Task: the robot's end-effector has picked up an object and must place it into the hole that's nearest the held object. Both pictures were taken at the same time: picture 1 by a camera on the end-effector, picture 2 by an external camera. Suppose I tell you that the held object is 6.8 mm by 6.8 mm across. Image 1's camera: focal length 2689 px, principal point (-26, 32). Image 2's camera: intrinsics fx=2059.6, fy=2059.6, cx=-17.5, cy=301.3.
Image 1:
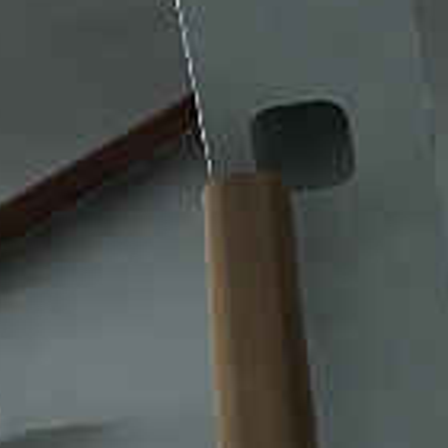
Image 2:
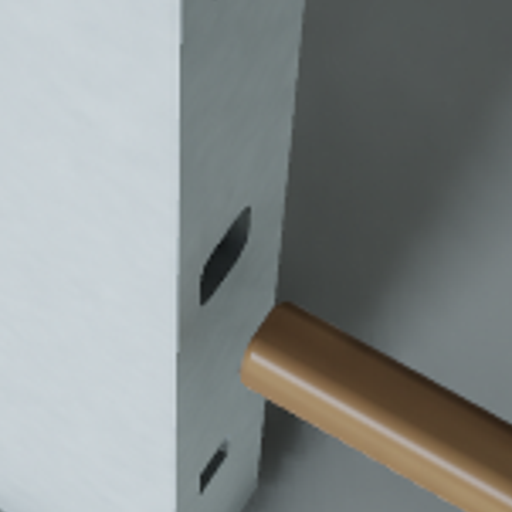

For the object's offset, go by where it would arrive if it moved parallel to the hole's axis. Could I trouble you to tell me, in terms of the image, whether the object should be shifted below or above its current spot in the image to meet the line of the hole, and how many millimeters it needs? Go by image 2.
Above, 5 mm
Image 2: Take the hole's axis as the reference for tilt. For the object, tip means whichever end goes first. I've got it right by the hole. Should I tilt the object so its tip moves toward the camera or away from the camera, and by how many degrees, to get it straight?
Tip away from the camera, 4°
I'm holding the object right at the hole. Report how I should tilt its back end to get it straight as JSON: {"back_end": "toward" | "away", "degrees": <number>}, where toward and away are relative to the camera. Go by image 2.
{"back_end": "toward", "degrees": 4}
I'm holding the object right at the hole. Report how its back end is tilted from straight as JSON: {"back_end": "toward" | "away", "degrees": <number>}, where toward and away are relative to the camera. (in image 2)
{"back_end": "away", "degrees": 4}
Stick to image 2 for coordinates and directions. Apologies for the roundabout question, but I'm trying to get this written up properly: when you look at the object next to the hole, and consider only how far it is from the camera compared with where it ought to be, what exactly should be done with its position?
Move it farther from the camera
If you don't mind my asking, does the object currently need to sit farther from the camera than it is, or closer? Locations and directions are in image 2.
farther
